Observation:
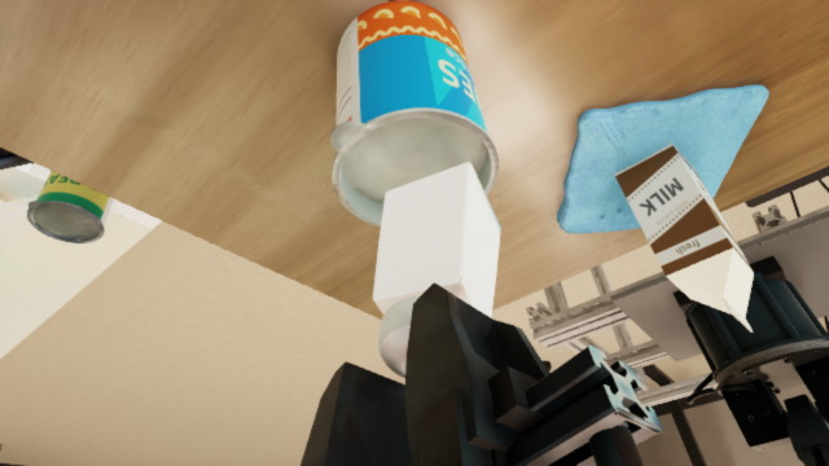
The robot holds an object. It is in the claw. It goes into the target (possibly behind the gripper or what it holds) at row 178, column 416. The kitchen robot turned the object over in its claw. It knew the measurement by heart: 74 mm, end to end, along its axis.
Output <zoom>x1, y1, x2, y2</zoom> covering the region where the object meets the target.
<zoom>320, 0, 660, 340</zoom>
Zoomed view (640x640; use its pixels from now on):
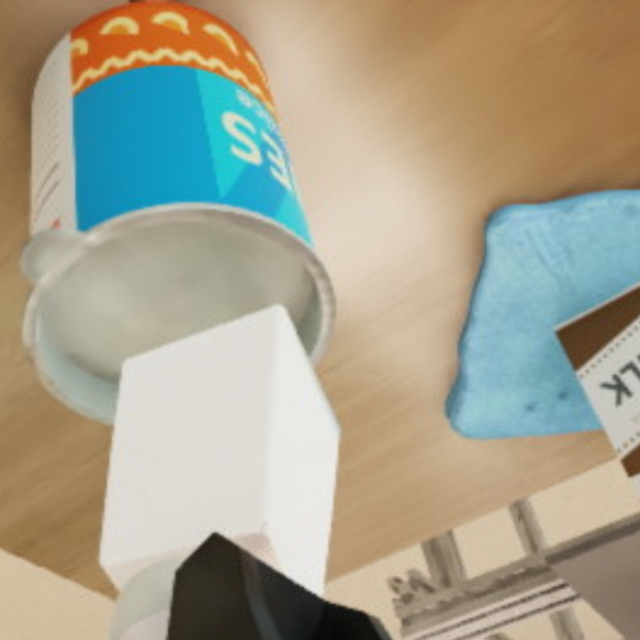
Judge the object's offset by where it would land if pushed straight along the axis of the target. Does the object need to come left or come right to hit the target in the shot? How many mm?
Left, 8.2 mm
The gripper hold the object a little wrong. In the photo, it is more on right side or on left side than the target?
Right side
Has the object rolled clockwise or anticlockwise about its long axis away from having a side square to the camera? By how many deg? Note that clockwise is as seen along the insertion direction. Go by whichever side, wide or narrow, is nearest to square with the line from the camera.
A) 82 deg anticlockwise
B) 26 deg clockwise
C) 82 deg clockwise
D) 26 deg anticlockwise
D
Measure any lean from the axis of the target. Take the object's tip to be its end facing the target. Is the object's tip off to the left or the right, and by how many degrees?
The right, 9°
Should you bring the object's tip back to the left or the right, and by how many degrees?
The left, 9°
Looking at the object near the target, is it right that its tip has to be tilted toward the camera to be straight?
Yes
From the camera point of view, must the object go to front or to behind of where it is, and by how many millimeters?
To front, 3.6 mm
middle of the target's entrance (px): [180, 335]
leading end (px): [228, 394]
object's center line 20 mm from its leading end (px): [223, 454]
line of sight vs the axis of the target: 46 deg
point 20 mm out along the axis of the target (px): [189, 407]
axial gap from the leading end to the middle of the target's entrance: 15.2 mm
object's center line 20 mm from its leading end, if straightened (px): [241, 473]
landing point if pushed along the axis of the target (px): [220, 341]
